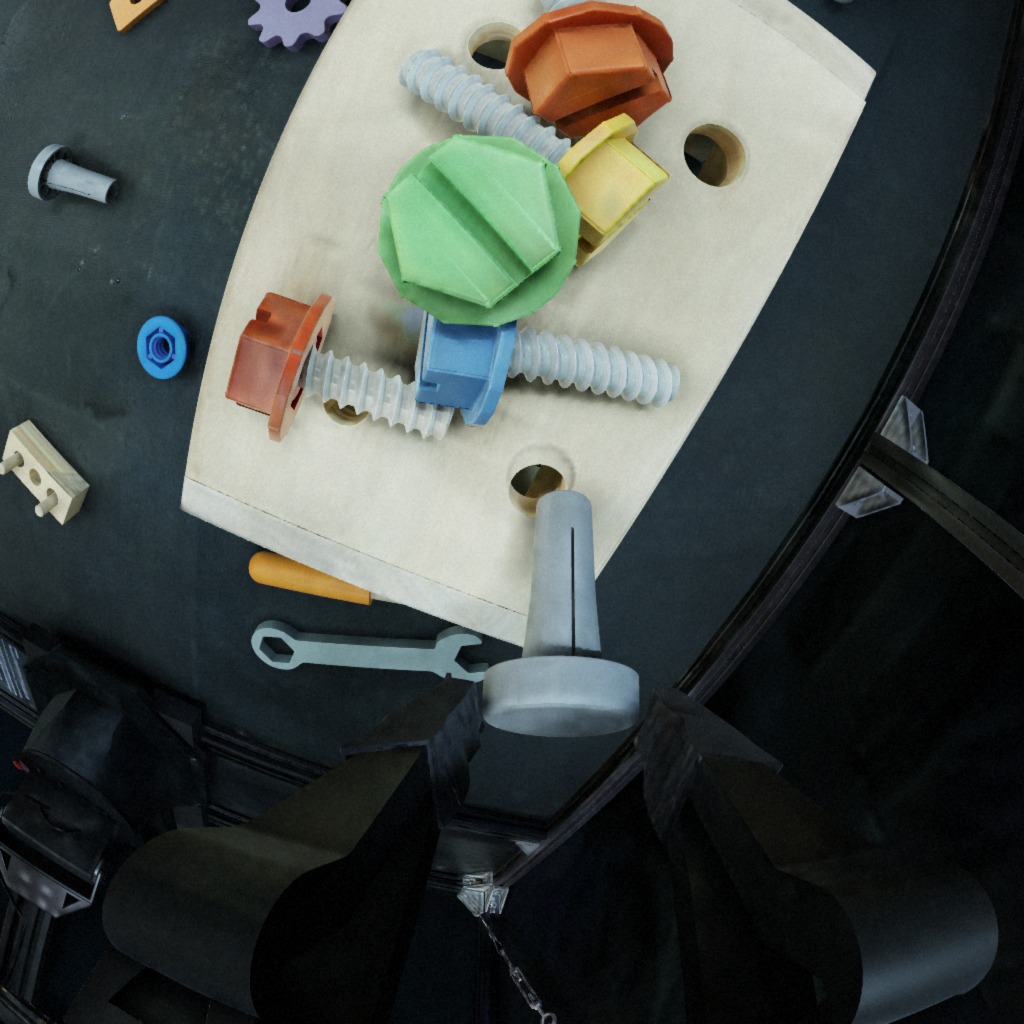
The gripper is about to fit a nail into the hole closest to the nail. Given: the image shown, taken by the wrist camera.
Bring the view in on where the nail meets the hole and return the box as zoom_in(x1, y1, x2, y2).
zoom_in(420, 450, 690, 720)
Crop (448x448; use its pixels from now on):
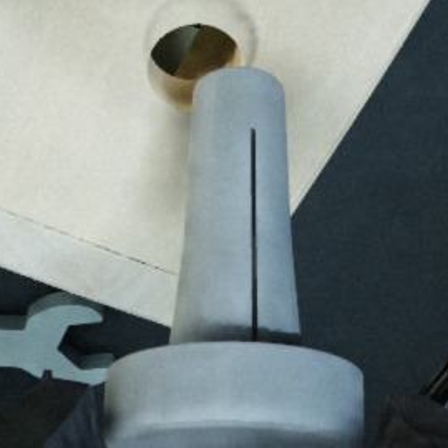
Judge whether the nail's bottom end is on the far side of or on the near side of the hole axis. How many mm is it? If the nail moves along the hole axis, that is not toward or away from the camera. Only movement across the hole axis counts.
1.9 mm to the far side
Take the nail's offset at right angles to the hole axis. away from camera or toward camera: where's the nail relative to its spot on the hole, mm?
away from camera, 1.9 mm
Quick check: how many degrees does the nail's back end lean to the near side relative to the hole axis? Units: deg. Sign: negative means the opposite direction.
-26
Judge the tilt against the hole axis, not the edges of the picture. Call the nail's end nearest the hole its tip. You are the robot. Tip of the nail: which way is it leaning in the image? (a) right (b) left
a
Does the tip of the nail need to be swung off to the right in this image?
No.
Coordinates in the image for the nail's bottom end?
(238, 92)
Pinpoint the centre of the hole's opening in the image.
(195, 68)
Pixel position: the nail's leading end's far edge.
(245, 118)
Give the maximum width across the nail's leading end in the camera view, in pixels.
92
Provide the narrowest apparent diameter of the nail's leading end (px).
54
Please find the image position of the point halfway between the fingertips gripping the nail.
(232, 421)
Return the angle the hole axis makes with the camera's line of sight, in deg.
26
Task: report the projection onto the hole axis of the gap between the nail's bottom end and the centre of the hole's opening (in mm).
7.0
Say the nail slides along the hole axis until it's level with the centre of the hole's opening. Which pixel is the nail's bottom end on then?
(234, 72)
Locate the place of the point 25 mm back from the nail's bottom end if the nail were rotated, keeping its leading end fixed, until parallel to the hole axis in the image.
(257, 182)
